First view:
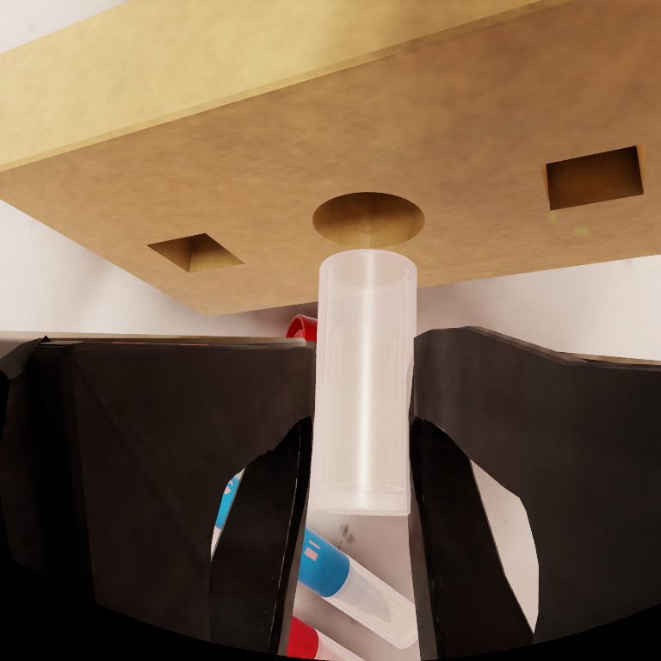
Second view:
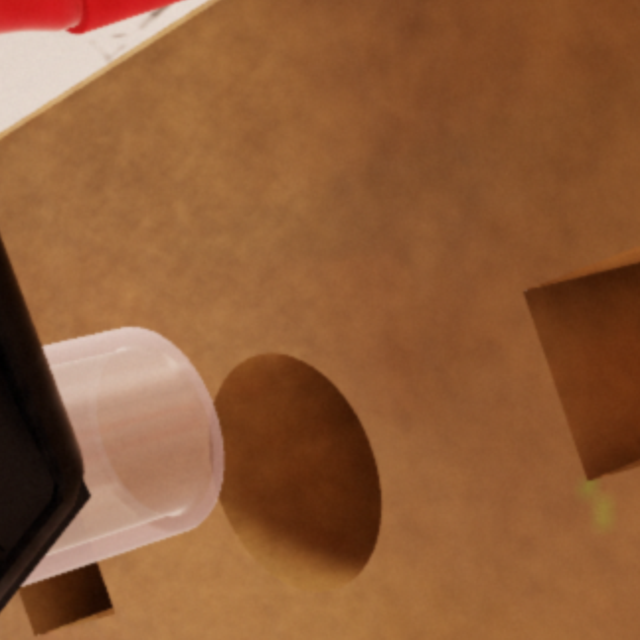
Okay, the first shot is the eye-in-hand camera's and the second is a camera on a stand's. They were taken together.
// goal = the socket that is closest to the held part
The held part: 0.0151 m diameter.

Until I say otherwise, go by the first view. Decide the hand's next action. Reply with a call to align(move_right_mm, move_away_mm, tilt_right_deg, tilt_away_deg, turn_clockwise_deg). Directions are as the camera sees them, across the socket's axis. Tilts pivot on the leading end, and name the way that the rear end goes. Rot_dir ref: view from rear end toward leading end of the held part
align(-0.1, 6.5, 0, 0, 0)
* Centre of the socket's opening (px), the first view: [368, 222]
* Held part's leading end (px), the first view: [368, 270]
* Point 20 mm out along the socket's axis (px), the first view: [366, 331]
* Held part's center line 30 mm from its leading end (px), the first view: [363, 465]
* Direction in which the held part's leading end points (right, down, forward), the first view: [0.04, -0.94, 0.32]
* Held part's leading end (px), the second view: [153, 430]
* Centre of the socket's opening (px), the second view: [291, 474]
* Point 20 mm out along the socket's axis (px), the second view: [64, 549]
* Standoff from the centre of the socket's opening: 12 mm
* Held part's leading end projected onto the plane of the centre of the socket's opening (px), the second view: [286, 394]
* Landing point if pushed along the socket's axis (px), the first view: [369, 202]
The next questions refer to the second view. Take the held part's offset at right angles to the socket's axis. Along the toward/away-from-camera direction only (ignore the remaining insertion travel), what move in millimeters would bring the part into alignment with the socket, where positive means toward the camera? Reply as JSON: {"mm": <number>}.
{"mm": -2}
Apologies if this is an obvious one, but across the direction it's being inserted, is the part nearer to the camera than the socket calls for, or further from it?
nearer
